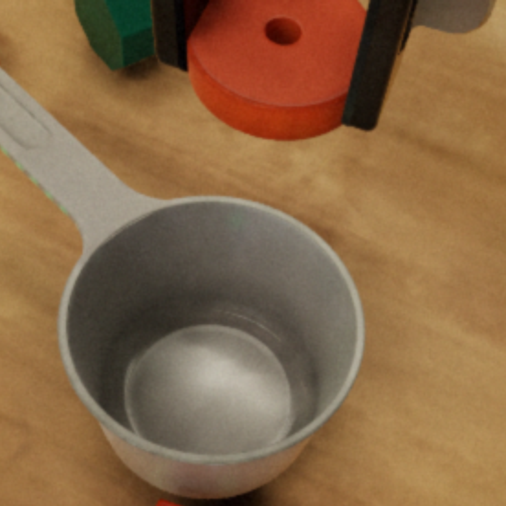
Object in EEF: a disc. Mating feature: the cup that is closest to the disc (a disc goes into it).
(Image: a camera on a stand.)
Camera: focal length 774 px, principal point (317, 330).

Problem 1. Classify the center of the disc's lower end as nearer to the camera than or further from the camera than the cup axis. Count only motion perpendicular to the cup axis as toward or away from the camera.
Further
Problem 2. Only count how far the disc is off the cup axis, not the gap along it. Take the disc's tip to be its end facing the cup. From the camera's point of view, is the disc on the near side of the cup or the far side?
The far side.
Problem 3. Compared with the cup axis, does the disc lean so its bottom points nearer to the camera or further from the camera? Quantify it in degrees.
3 degrees further
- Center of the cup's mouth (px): (216, 317)
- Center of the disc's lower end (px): (280, 70)
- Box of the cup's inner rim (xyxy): [67, 202, 356, 454]
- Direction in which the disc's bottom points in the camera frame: [-0.11, 0.42, 0.90]
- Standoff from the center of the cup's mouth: 79 mm
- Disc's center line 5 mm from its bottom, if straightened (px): (282, 51)
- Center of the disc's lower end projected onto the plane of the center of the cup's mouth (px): (250, 275)
